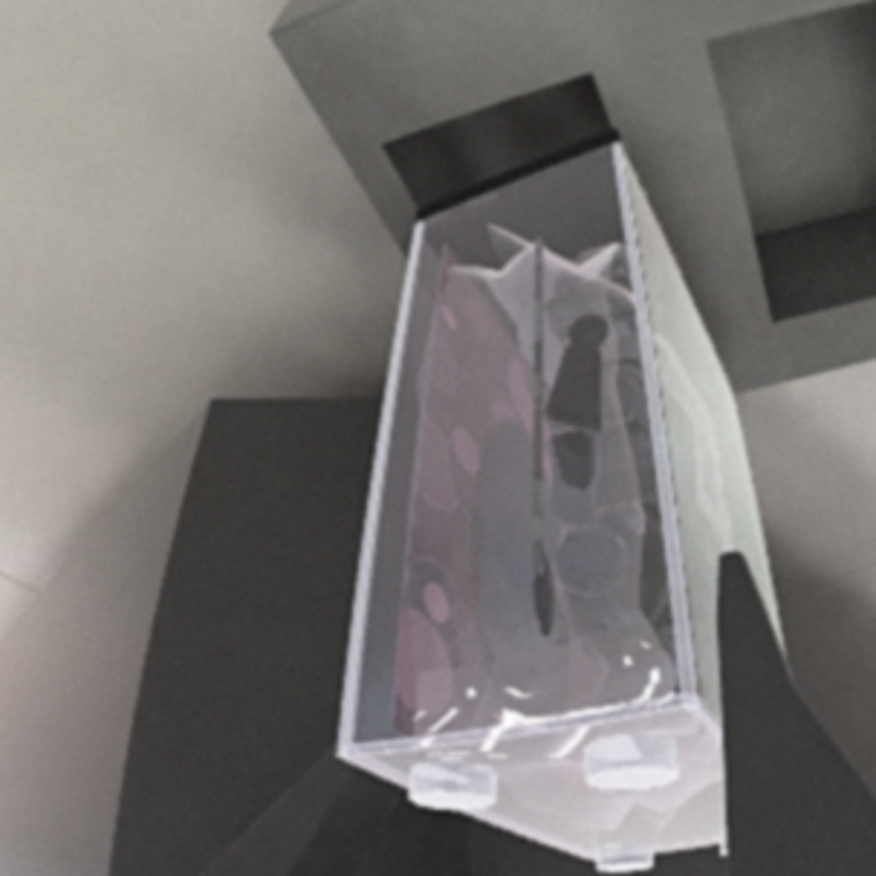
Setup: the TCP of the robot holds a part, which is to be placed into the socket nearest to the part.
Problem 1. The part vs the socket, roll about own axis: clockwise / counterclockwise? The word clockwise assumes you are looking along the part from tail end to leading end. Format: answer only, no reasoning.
Counterclockwise

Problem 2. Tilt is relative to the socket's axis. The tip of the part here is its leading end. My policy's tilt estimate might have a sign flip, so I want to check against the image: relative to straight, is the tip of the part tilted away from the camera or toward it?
The tip is tilted away from the camera.

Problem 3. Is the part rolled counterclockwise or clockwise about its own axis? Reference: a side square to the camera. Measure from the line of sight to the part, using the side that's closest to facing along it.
Counterclockwise

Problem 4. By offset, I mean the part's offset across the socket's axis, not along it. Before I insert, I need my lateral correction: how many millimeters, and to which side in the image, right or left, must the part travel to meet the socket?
9.2 mm, left

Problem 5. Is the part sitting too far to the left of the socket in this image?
No

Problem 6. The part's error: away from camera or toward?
Away from the camera.

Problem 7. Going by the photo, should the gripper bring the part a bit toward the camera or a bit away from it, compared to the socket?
A bit toward the camera, 5.3 mm.
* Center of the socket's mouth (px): (551,253)
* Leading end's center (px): (592,306)
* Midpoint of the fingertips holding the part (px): (591,610)
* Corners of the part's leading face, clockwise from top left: (417,208), (617,127), (732,387), (574,436)
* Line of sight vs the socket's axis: 39°
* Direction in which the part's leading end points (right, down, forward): [-0.02, -0.73, 0.68]
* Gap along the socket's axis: 14.2 mm
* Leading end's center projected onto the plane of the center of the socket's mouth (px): (589,267)
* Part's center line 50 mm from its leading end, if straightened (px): (607,481)
